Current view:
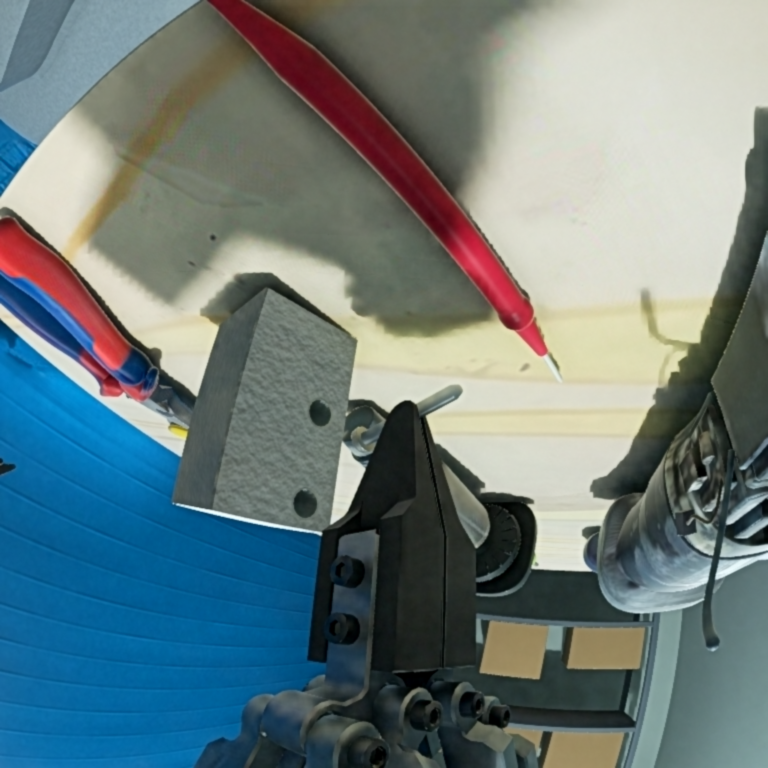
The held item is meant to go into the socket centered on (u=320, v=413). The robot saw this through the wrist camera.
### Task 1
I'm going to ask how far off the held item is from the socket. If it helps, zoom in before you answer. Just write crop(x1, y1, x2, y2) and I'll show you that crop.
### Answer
crop(270, 360, 450, 540)
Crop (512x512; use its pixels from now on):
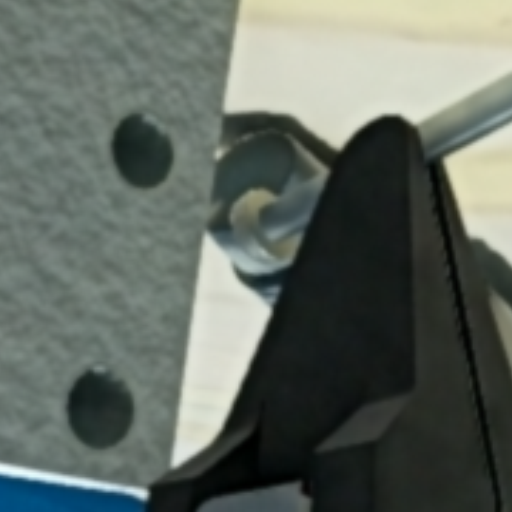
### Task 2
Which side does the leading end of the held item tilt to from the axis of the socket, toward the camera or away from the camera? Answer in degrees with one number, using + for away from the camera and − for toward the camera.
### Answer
-12
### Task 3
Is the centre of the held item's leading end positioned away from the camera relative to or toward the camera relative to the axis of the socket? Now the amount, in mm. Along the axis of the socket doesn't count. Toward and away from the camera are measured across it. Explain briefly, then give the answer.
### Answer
Leading end at (249, 235), socket at (143, 150)
Gap along the axis ≈ 15.3 mm
Pushed straight in, it lands at (149, 250)
Its miss has a component of 13.9 px toward the camera
Scale that way ≈ 7.57 px/mm
Offset = 13.9 / 7.57 = 1.8 mm
So: Toward, 1.8 mm
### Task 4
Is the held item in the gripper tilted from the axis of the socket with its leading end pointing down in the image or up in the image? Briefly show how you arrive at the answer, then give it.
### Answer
Leading end at (249, 235)
20 mm back along its center line: (424, 144)
If it were straight, that would be at (417, 209)
The difference has a component of 61.1 px up in the image
At about 12.11 px/mm, that's 61.1 / 12.11 = 5.0 mm
Its rear end leans asin(5.0 / 20) = 14° that way, so its leading end points down in the image
So: Down
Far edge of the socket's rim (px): (172, 146)
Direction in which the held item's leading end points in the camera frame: [-0.77, 0.46, 0.45]
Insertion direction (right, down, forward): [-0.72, 0.21, 0.66]
